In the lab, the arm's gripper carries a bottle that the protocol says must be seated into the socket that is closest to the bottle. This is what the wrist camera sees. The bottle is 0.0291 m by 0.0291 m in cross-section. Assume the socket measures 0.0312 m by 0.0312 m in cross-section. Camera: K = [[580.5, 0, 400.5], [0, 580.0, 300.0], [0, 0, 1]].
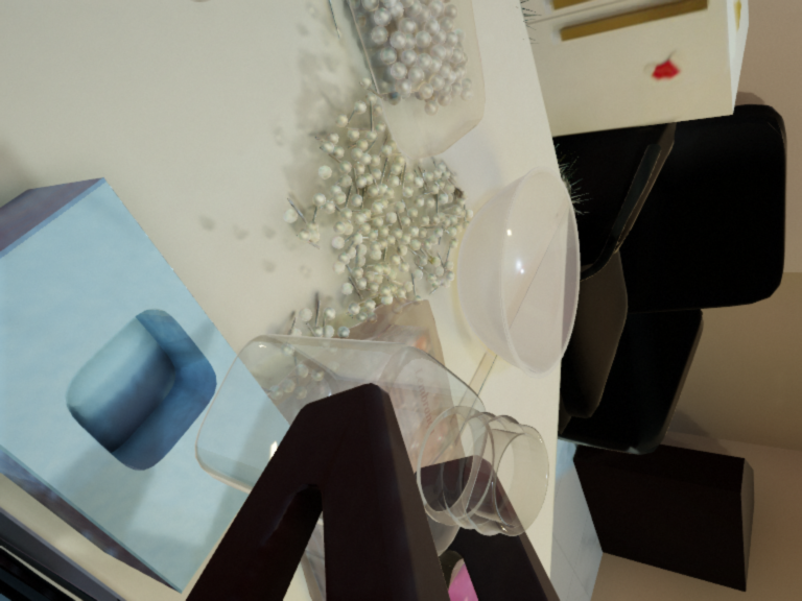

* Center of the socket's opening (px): x=149, y=389
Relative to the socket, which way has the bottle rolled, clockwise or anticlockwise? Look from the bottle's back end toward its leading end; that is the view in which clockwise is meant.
Anticlockwise
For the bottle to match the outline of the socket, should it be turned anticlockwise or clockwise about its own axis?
Clockwise
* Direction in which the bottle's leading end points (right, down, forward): [-0.72, 0.00, 0.69]
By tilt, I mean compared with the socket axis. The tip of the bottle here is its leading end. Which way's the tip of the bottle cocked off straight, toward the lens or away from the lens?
Away
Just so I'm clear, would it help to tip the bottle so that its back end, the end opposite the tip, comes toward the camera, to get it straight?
No
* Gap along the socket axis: 37 mm
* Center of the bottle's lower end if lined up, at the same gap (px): x=257, y=412
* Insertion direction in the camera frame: [-0.82, -0.04, 0.57]
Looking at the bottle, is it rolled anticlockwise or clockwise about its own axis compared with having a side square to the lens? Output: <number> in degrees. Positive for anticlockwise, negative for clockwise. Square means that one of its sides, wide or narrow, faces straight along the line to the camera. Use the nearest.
-11
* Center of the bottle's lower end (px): x=269, y=417
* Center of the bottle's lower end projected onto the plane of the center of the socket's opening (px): x=161, y=394
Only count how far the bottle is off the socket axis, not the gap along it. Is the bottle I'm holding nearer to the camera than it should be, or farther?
It's farther than it should be.
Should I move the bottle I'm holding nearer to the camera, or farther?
I should move it nearer.
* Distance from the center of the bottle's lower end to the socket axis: 3 mm
